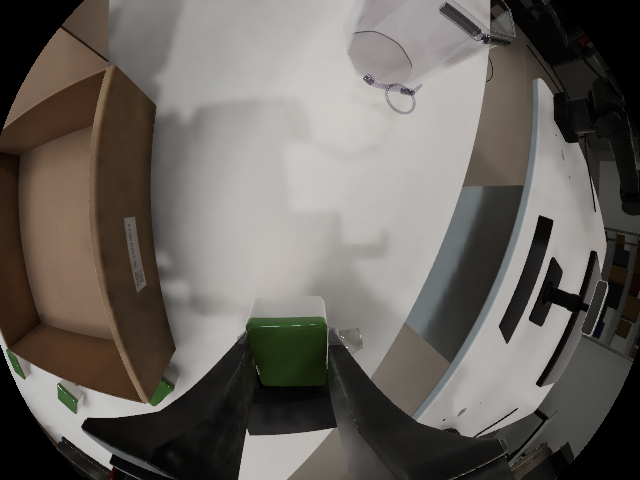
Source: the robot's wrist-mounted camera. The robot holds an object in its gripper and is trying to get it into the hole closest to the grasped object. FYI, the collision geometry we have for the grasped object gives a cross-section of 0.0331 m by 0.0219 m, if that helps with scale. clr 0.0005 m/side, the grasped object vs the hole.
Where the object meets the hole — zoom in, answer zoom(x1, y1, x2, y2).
zoom(210, 240, 400, 430)
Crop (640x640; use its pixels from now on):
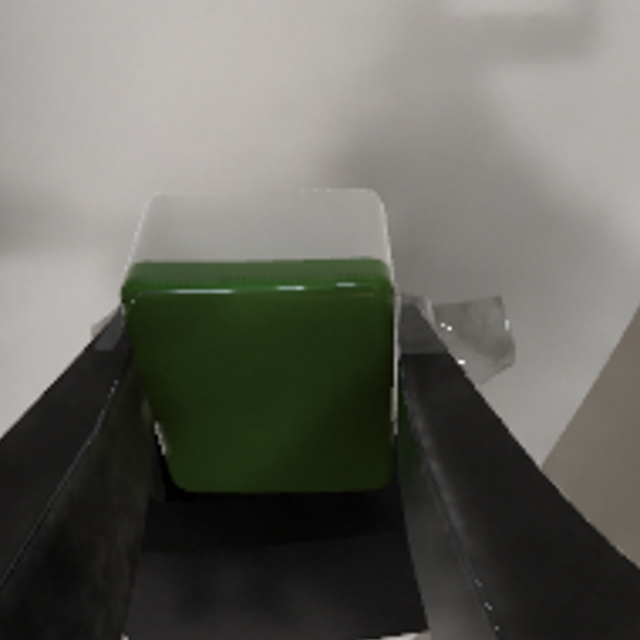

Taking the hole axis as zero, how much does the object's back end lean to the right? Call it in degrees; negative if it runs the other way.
-2

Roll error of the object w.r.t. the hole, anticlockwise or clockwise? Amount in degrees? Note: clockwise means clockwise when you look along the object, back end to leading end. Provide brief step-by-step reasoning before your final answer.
Across its leading end, its midline runs from (183, 443) to (384, 440)
Matched to the hole, that would run from (183, 453) to (382, 430)
So it's rolled about 8° clockwise
Answer: clockwise, 8 degrees

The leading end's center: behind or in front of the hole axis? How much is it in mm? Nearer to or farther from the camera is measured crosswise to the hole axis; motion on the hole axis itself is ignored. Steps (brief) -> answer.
Leading end at (283, 444), hole at (249, 451)
Gap along the axis ≈ 7.1 mm
Pushed straight in, it lands at (285, 474)
Its miss has a component of 25.5 px toward the viewer
Scale that way ≈ 3.91 px/mm
Offset = 25.5 / 3.91 = 6.5 mm
Answer: in front, 6.5 mm

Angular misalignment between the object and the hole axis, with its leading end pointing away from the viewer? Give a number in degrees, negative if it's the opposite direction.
11

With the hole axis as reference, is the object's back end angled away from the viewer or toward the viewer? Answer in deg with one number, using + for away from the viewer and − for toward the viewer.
-11

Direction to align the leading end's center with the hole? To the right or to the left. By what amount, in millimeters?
left, 5.6 mm

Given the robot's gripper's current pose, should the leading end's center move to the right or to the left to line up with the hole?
left

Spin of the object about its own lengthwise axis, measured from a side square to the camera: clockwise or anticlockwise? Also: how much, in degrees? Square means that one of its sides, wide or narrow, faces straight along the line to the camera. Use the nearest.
clockwise, 7 degrees
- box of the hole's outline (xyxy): [147, 402, 361, 502]
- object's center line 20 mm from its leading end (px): (272, 362)
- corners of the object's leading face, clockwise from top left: (190, 395), (379, 392), (389, 493), (176, 496)
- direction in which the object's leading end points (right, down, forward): [0.01, 0.94, 0.35]
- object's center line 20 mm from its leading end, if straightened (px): (276, 345)
